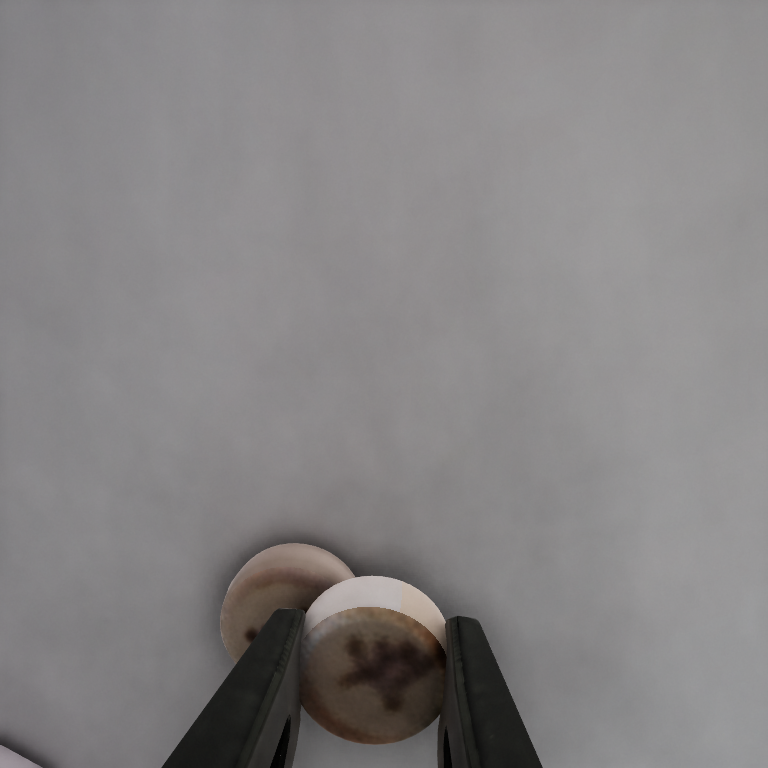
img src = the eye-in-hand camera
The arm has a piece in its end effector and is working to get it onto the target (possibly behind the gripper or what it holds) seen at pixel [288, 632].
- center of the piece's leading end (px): (375, 639)
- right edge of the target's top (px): (358, 646)
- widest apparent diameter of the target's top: 141 px
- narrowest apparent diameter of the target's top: 125 px
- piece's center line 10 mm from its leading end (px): (371, 680)
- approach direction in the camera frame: [0.04, -0.19, 0.98]
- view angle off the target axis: 36°
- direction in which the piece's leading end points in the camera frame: [0.04, -0.20, 0.98]
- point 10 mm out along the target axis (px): (276, 669)
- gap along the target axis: 2.9 mm
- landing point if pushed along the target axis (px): (375, 629)

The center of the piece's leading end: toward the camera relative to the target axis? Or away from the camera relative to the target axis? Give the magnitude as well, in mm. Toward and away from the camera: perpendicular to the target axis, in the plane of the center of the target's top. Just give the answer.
toward, 4.1 mm

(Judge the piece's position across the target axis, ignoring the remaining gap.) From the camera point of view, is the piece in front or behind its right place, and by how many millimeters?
In front, 4.1 mm

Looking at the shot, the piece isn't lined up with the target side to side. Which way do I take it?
Left

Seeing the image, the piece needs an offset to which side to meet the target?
The left
